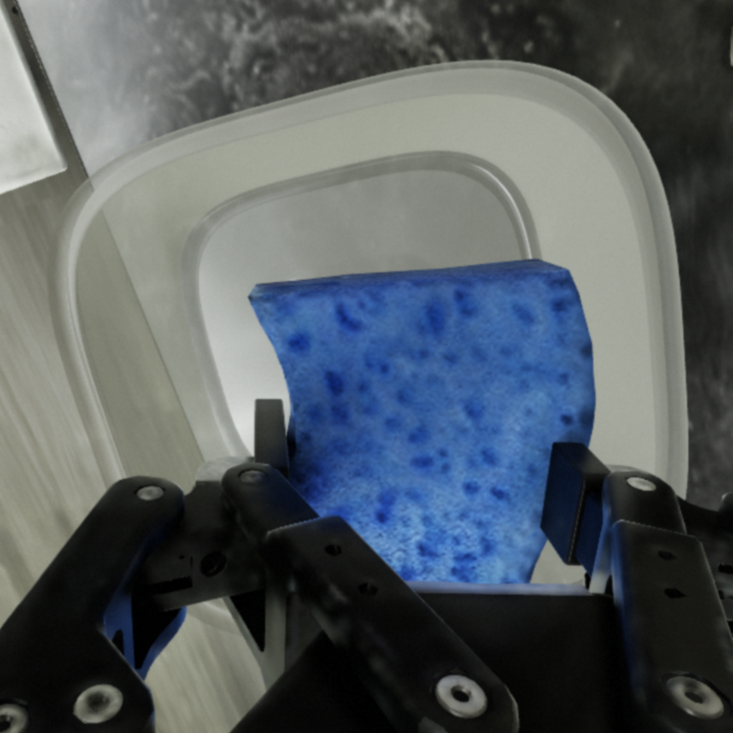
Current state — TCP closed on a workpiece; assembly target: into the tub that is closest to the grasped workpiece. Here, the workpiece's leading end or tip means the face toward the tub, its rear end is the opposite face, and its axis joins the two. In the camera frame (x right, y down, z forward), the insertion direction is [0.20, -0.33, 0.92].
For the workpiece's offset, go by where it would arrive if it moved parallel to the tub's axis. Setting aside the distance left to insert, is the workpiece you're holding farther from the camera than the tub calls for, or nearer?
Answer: Farther

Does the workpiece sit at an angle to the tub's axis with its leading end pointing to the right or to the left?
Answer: left

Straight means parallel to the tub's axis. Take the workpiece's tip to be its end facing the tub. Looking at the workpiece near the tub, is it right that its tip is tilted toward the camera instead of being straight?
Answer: No

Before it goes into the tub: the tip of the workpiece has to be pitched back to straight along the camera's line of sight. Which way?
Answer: Toward the lens

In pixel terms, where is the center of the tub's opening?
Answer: x=351, y=403

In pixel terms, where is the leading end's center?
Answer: x=397, y=483

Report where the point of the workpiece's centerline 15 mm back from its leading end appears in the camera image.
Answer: x=408, y=512

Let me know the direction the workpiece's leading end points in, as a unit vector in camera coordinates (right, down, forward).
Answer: [0.02, -0.27, 0.96]

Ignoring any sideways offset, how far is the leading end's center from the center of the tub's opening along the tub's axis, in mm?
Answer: 24.6 mm

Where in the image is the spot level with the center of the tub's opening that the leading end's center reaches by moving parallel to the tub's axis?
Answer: x=399, y=439

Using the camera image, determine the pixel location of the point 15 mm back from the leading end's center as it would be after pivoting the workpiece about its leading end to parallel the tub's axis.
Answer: x=397, y=515

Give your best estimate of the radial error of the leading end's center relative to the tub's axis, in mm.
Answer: 18.3

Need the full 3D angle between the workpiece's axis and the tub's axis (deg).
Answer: 11
